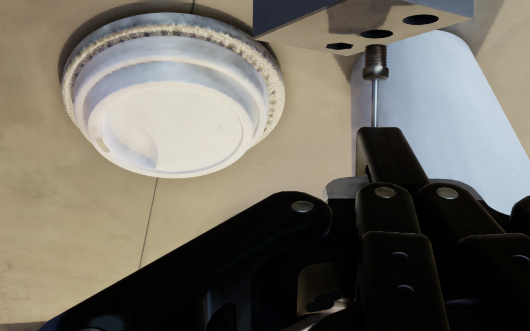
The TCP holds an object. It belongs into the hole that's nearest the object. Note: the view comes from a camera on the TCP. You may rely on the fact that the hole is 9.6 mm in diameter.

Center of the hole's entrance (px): [376, 34]
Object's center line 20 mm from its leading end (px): [374, 114]
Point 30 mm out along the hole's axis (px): [376, 135]
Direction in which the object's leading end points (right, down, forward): [0.04, -0.99, 0.11]
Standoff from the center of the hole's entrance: 4.0 mm
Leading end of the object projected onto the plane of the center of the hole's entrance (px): [376, 34]
